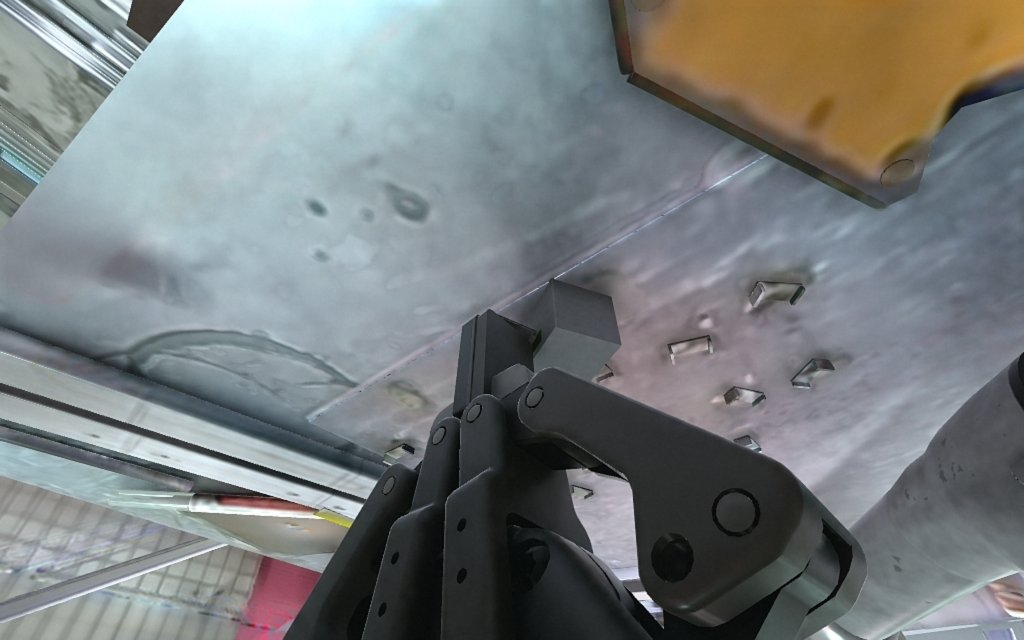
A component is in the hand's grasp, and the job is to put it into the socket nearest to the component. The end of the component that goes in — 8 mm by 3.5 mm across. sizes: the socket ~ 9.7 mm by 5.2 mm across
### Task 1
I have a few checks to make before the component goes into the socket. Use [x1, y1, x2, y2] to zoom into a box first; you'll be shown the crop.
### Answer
[490, 280, 590, 380]
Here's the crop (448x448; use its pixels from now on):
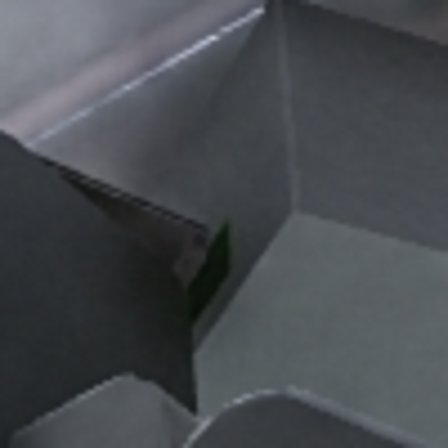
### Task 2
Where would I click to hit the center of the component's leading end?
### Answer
[186, 277]
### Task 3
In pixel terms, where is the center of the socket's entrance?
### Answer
[203, 283]
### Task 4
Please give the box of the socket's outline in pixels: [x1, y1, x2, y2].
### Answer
[177, 219, 230, 346]
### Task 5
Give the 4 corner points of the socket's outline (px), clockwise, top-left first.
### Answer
[227, 219], [230, 270], [179, 346], [177, 295]
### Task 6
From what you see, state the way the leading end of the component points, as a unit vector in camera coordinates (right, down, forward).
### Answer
[0.91, 0.39, 0.17]
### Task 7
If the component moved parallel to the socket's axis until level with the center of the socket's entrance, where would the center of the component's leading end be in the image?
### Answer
[218, 285]
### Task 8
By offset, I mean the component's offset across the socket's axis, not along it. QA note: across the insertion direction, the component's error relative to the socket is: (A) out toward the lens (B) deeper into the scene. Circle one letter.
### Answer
A
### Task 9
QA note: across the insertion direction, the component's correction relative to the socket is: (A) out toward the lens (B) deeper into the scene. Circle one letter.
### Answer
B
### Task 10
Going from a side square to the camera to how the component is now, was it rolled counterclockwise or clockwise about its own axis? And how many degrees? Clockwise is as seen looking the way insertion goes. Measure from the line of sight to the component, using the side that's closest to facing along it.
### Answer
clockwise, 35 degrees
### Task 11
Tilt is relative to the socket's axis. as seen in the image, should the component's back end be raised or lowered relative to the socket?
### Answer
it should be lowered.
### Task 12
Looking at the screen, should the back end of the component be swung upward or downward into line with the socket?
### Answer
downward
